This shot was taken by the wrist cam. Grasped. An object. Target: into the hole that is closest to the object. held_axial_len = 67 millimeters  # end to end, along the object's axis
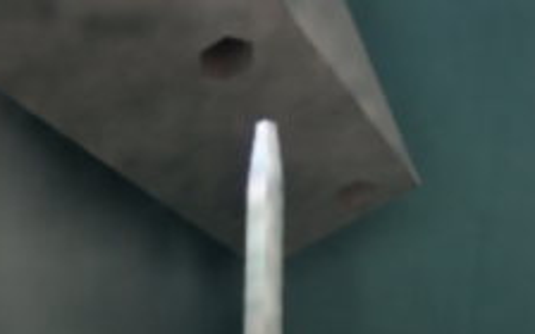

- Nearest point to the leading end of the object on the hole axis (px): (252, 129)
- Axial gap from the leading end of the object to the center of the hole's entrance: 9.7 mm

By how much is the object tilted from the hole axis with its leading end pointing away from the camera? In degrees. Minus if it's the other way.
6

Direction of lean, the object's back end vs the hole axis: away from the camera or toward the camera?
Toward
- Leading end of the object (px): (266, 126)
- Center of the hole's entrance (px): (226, 59)

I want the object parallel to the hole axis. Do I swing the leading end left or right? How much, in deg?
Left, 18 degrees

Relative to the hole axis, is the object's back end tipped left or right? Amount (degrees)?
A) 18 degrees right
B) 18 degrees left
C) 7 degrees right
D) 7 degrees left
B
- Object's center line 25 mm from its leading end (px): (262, 329)

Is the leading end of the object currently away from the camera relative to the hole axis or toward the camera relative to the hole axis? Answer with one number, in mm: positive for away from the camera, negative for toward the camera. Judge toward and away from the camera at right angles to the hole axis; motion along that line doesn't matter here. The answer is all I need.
0.5
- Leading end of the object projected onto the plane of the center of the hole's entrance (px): (240, 56)
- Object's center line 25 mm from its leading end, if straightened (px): (339, 322)
